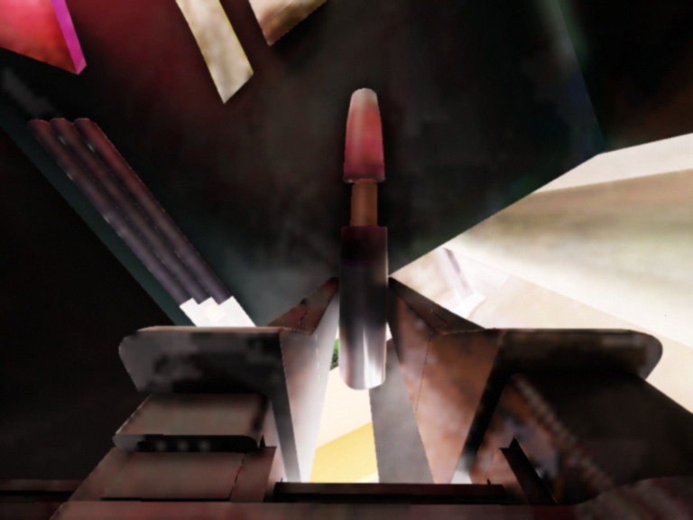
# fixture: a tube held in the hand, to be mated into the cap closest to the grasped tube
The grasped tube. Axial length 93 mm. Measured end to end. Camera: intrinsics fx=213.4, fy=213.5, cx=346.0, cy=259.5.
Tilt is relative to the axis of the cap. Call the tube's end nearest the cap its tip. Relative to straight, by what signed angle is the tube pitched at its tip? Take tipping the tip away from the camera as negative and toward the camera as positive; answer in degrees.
-8°
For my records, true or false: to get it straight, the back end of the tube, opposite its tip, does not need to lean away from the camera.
False
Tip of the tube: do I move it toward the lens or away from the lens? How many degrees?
Toward the lens, 8°
